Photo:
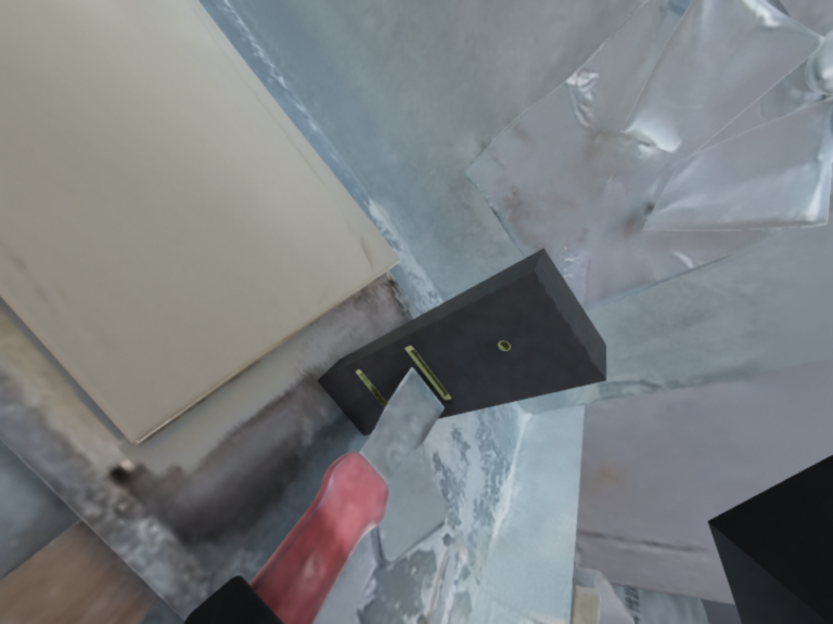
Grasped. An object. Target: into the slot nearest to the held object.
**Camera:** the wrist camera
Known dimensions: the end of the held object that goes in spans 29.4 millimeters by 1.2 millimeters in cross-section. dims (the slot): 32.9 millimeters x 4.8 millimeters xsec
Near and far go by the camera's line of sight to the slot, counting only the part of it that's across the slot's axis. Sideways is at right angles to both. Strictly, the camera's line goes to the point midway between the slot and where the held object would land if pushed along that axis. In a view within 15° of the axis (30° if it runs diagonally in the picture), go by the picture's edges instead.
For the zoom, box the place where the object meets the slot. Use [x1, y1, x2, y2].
[190, 284, 530, 624]
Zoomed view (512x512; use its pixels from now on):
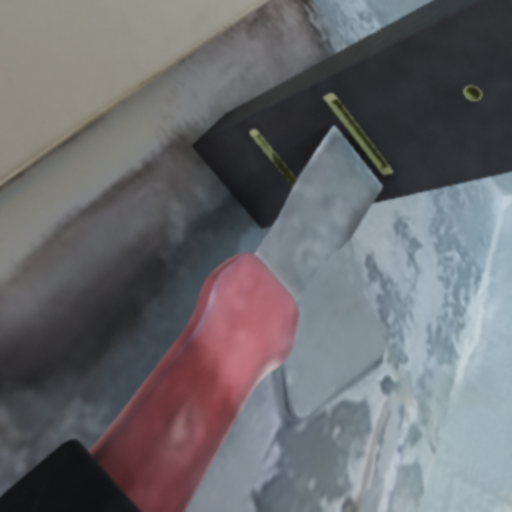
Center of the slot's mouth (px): [358, 135]
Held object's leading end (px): [358, 155]
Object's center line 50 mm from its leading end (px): [283, 269]
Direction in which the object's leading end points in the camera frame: [0.46, -0.47, 0.75]
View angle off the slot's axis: 48 deg
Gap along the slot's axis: 5.5 mm

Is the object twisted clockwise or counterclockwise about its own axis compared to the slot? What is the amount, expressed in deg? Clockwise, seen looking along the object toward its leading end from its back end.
Counterclockwise, 3 deg

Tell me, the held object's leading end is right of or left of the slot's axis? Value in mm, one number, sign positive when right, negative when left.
+4.0

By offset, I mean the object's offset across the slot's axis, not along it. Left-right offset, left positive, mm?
-4.0 mm

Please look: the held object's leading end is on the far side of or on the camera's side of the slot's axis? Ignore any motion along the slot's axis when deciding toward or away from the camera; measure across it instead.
Far side

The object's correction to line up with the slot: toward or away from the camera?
Toward
